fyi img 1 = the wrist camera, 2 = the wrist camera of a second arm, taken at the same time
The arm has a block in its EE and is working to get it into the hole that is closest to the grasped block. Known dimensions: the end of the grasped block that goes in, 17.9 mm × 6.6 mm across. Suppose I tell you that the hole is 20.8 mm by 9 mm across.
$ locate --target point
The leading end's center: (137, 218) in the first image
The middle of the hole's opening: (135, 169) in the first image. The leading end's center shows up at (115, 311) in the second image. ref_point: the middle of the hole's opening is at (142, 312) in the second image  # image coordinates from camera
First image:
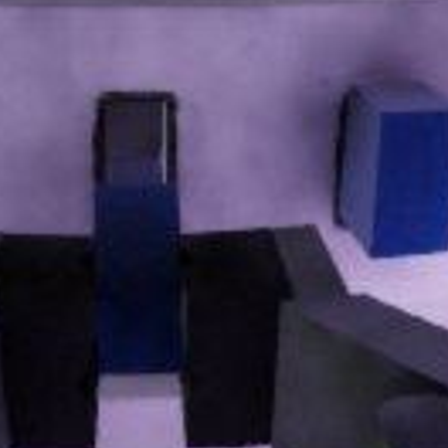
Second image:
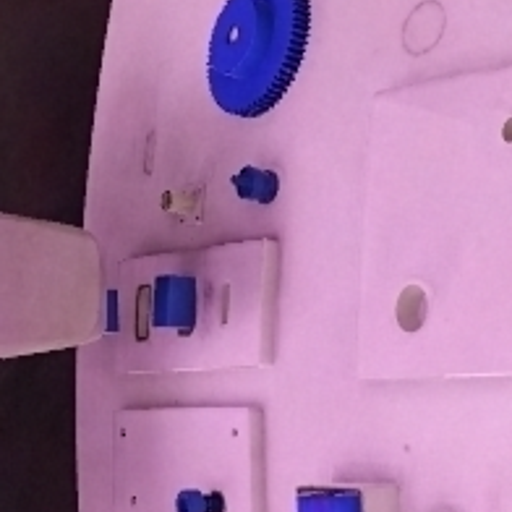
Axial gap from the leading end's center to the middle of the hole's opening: 16.5 mm
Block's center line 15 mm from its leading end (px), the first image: (140, 282)
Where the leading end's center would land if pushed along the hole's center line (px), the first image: (133, 172)
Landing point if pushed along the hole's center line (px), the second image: (142, 313)

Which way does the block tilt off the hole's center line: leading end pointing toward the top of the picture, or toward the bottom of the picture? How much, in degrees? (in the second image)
5° up

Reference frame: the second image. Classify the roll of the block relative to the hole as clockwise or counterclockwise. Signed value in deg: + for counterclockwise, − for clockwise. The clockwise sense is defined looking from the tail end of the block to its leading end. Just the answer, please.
3

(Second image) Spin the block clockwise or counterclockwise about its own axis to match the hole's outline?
Clockwise
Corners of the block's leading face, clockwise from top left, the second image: (110, 290), (117, 289), (119, 331), (112, 333)
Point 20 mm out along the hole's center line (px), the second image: (109, 309)
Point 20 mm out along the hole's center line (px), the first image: (140, 226)
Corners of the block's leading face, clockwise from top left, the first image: (108, 156), (161, 154), (165, 275), (115, 276)

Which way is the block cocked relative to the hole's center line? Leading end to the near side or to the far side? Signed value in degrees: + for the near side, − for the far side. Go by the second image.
0

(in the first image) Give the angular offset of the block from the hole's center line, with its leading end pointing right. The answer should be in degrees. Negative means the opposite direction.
1

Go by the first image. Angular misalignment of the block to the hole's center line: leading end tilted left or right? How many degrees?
1° right
